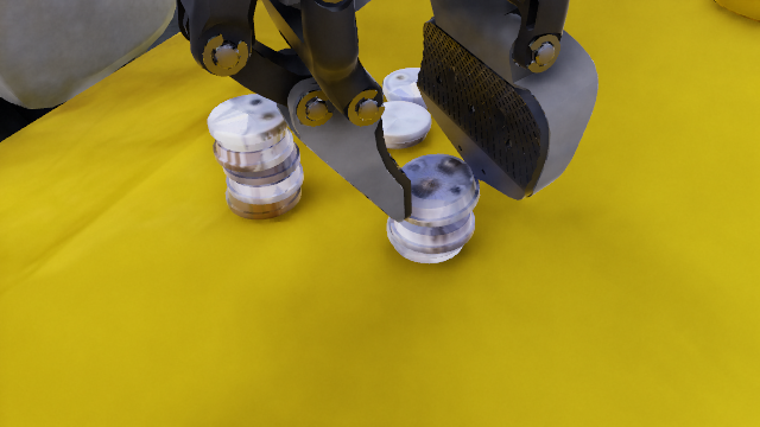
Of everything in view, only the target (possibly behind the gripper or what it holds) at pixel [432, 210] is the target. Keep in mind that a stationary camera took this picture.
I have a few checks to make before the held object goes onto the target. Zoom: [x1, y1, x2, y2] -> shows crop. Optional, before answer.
[350, 110, 520, 280]
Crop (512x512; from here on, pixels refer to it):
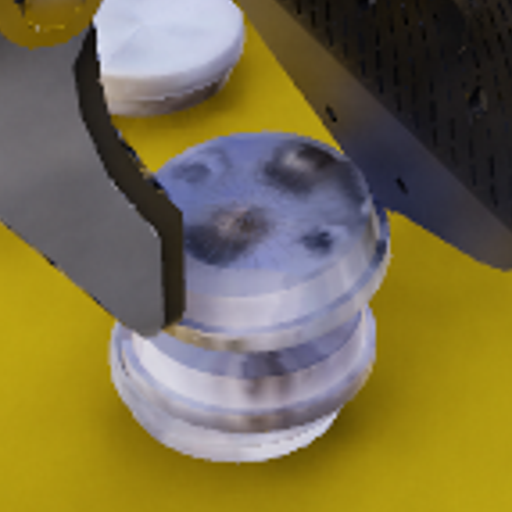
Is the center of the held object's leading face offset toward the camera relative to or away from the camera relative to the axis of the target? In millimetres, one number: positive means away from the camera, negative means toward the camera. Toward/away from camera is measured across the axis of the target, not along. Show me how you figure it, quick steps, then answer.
Leading end at [257, 259], target at [248, 301]
Gap along the axis ≈ 7.7 mm
Pushed straight on, it lands at [256, 319]
Its miss has a component of 17.2 px toward the camera
Scale that way ≈ 6.43 px/mm
Offset = 17.2 / 6.43 = 2.7 mm
Answer: -2.7
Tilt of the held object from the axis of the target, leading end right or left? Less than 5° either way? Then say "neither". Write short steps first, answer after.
Leading end at [257, 259]
10 mm back along its center line: [245, 183]
If it were straight, that would be at [258, 176]
The difference has a component of 13.2 px left
At about 10.65 px/mm, that's 13.2 / 10.65 = 1.2 mm
Its top leans asin(1.2 / 10) = 7° that way, so its leading end points right
Answer: right
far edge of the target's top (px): [249, 230]
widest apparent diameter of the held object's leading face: 265 px
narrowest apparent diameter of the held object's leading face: 184 px
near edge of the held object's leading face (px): [257, 357]
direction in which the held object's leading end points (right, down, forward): [0.17, 0.69, 0.70]
